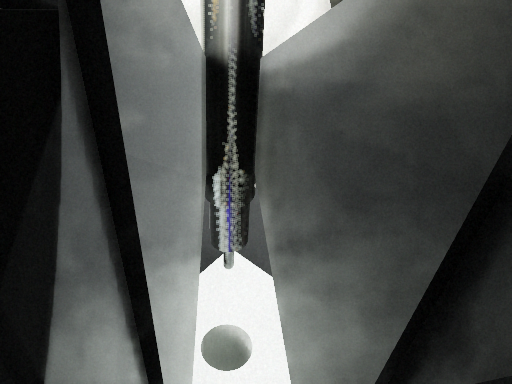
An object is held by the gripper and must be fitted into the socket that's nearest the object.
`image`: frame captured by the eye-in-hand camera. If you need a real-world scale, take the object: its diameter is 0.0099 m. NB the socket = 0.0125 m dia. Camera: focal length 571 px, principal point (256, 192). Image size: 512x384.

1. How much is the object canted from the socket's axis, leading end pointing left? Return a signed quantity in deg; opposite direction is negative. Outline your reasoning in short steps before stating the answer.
Leading end at (228, 267)
50 mm back along its center line: (232, 59)
If it were straight, that would be at (234, 70)
The difference has a component of 1.9 px left
At about 6.39 px/mm, that's 1.9 / 6.39 = 0.3 mm
Its back end leans asin(0.3 / 50) = 0° that way
So: 0
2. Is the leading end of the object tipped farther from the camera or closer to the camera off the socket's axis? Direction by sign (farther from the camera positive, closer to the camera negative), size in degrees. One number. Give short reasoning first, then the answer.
Leading end at (228, 267)
50 mm back along its center line: (232, 59)
If it were straight, that would be at (234, 70)
The difference has a component of 11.5 px farther from the camera
At about 3.54 px/mm, that's 11.5 / 3.54 = 3.2 mm
Its back end leans asin(3.2 / 50) = 4° that way, so its leading end points closer to the camera
So: -4
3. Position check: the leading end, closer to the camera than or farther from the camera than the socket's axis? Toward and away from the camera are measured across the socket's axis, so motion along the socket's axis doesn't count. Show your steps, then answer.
Leading end at (228, 267), socket at (226, 346)
Gap along the axis ≈ 24.2 mm
Pushed straight in, it lands at (226, 327)
Its miss has a component of 19.4 px farther from the camera
Scale that way ≈ 3.65 px/mm
Offset = 19.4 / 3.65 = 5.3 mm
So: Farther
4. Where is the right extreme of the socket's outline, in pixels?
(252, 347)
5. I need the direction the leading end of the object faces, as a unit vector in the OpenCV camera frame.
[-0.05, 0.75, 0.66]
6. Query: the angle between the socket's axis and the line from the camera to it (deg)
30°
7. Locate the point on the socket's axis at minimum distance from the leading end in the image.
(228, 288)
